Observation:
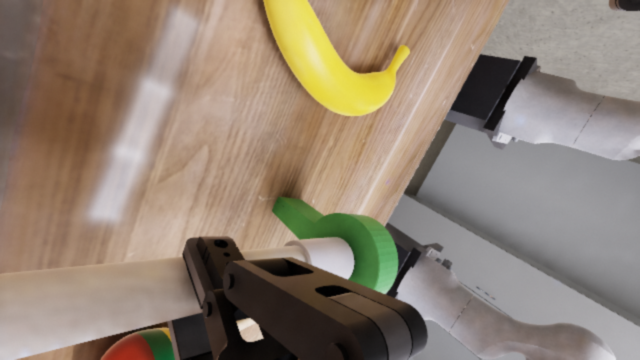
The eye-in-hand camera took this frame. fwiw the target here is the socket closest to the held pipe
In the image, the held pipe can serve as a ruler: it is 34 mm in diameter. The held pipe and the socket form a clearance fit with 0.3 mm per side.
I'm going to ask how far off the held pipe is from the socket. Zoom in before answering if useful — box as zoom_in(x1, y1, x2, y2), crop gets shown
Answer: zoom_in(280, 210, 380, 310)
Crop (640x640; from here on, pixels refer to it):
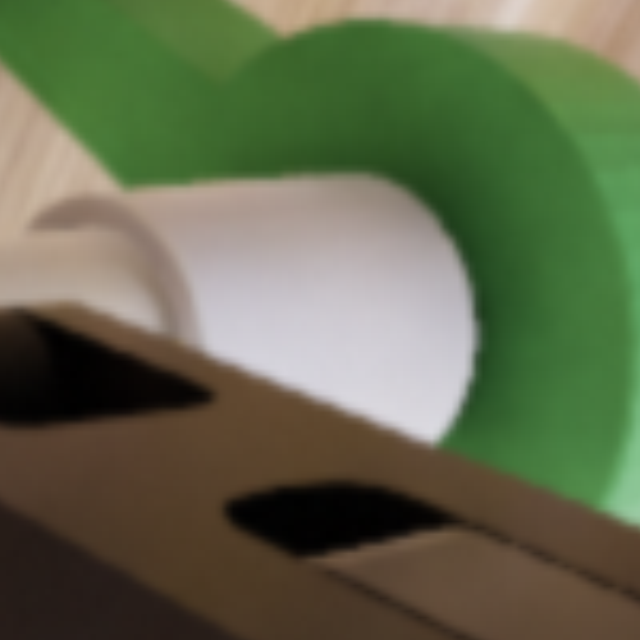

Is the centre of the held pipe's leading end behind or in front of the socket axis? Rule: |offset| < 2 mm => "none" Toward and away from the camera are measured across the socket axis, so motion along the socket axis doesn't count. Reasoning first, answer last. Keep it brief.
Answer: Leading end at [362, 317], socket at [360, 321]
Gap along the axis ≈ 5.8 mm
Pushed straight in, it lands at [389, 312]
Its miss has a component of 30.3 px toward the viewer
Scale that way ≈ 6.64 px/mm
Offset = 30.3 / 6.64 = 4.6 mm
=> In front

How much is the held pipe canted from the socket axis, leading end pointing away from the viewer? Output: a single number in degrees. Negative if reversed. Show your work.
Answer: Leading end at [362, 317]
20 mm back along its center line: [248, 336]
If it were straight, that would be at [259, 332]
The difference has a component of 12.5 px away from the viewer
At about 7.0 px/mm, that's 12.5 / 7.0 = 1.8 mm
Its tail end leans asin(1.8 / 20) = 5° that way, so its leading end points toward the viewer
=> -5

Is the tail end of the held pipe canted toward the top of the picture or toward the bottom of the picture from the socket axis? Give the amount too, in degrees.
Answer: Down, 1 degree
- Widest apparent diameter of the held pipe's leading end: 294 px
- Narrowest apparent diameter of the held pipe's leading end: 214 px
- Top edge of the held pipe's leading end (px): [338, 175]
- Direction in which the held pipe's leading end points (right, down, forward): [0.68, 0.10, 0.72]
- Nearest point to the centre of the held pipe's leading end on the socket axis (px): [332, 325]
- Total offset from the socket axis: 4.6 mm
